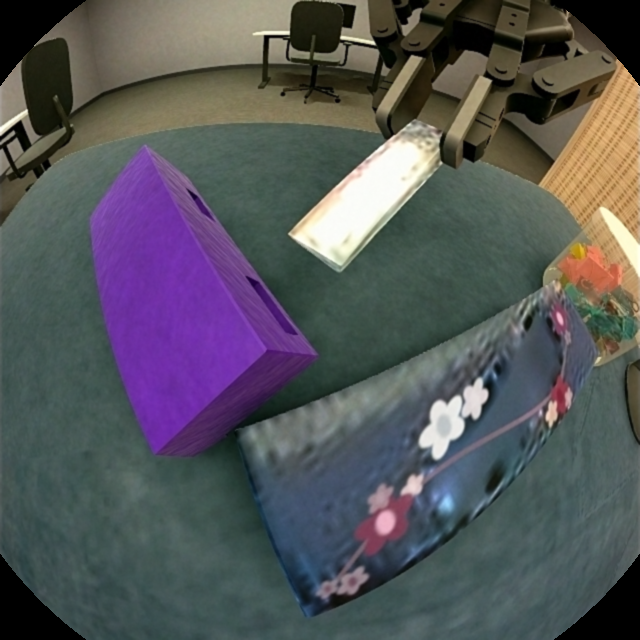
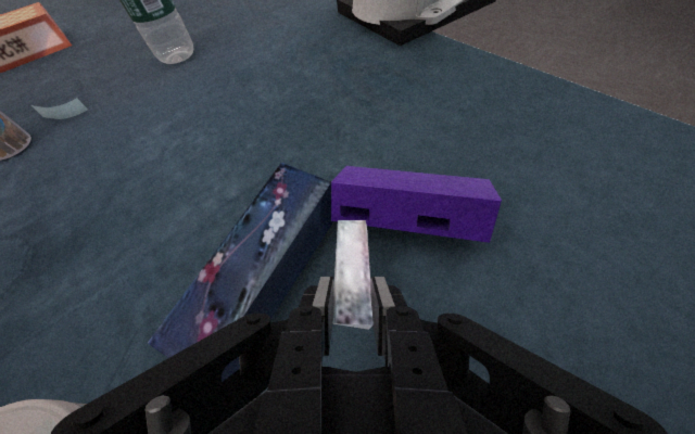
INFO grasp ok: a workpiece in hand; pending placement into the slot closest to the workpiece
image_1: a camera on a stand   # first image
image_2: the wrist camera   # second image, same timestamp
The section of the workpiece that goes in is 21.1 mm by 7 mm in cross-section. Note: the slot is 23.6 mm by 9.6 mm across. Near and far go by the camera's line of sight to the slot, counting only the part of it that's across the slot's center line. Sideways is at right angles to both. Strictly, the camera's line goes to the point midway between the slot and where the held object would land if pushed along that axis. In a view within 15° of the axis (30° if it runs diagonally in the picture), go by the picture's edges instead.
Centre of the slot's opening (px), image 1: (270, 304)
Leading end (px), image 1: (313, 255)
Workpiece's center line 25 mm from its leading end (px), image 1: (363, 203)
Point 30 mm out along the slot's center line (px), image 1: (347, 235)
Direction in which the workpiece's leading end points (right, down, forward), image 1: [-0.63, 0.76, -0.16]
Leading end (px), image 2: (352, 224)
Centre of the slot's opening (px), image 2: (354, 212)
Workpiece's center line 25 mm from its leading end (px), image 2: (352, 249)
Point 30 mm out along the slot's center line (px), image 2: (345, 230)
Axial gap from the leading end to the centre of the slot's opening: 19 mm
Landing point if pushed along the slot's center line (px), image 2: (357, 213)
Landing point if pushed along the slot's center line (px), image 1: (266, 298)
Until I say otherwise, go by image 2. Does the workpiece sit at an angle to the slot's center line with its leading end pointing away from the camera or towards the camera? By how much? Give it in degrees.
7.1° towards
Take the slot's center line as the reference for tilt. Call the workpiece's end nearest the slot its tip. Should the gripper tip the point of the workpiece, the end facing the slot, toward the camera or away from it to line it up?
Away from it
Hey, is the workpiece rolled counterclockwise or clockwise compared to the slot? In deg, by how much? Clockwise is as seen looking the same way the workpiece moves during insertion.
0.7° counterclockwise
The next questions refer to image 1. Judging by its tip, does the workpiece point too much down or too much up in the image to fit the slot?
down
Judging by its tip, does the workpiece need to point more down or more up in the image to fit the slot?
up
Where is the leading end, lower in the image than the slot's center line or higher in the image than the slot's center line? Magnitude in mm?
2 mm higher
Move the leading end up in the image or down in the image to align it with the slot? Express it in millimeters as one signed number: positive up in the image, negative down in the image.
-2
